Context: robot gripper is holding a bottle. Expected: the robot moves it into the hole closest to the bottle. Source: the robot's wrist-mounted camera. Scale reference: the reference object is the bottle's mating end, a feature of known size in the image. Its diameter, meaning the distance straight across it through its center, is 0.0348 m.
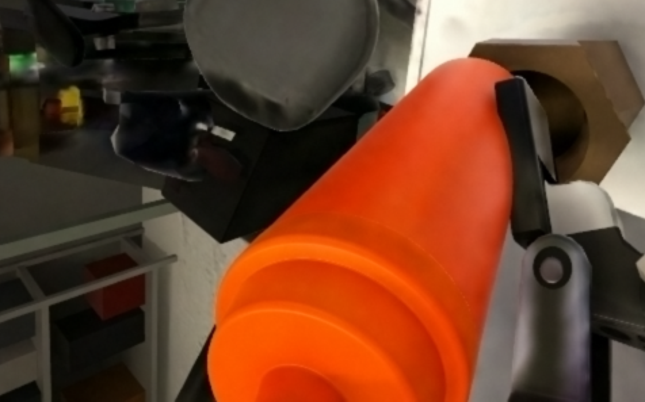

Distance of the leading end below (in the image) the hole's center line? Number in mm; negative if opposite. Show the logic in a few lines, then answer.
Leading end at (472, 113), hole at (524, 132)
Gap along the axis ≈ 2.9 mm
Pushed straight in, it lands at (474, 111)
Its miss has a component of 19.1 px up in the image
Scale that way ≈ 3.3 px/mm
Offset = 19.1 / 3.3 = 5.8 mm
Answer: -5.8
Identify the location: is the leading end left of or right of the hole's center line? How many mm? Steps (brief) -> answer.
Leading end at (472, 113), hole at (524, 132)
Gap along the axis ≈ 2.9 mm
Pushed straight in, it lands at (474, 111)
Its miss has a component of 50.6 px left
Scale that way ≈ 3.35 px/mm
Offset = 50.6 / 3.35 = 15.1 mm
Answer: Left, 15.1 mm
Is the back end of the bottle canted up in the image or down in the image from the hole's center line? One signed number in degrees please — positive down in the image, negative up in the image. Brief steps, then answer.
Leading end at (472, 113)
50 mm back along its center line: (421, 203)
If it were straight, that would be at (427, 162)
The difference has a component of 42.9 px down in the image
At about 4.97 px/mm, that's 42.9 / 4.97 = 8.6 mm
Its back end leans asin(8.6 / 50) = 10° that way, so its leading end points up in the image
Answer: +10
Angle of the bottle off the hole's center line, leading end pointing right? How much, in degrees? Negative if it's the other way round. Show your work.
Leading end at (472, 113)
50 mm back along its center line: (421, 203)
If it were straight, that would be at (427, 162)
The difference has a component of 7.1 px left
At about 4.98 px/mm, that's 7.1 / 4.98 = 1.4 mm
Its back end leans asin(1.4 / 50) = 2° that way, so its leading end points right
Answer: +2
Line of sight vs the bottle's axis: 24°
